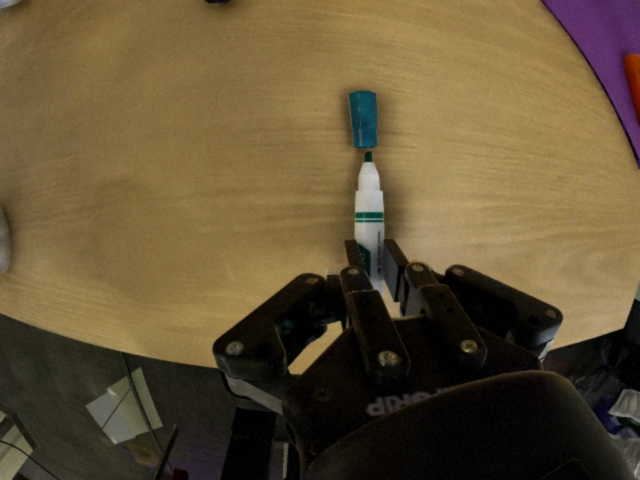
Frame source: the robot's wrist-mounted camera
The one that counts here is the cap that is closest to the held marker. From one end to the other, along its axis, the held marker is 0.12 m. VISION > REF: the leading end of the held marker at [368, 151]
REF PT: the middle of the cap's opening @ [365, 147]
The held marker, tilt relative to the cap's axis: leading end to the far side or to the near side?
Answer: far side
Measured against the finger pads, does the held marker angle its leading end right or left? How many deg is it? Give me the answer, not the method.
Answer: right, 2 degrees
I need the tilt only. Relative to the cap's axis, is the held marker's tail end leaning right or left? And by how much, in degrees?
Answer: left, 1 degree
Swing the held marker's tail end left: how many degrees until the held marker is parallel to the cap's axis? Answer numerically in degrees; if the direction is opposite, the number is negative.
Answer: -1
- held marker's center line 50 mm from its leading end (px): [370, 234]
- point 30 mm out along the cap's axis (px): [368, 197]
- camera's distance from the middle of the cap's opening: 17.6 cm
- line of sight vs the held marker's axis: 77 degrees
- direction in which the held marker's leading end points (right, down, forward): [-0.01, -1.00, -0.07]
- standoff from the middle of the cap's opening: 2.2 mm
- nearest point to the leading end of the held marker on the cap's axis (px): [365, 150]
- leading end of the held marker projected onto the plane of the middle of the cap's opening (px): [368, 147]
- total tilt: 10 degrees
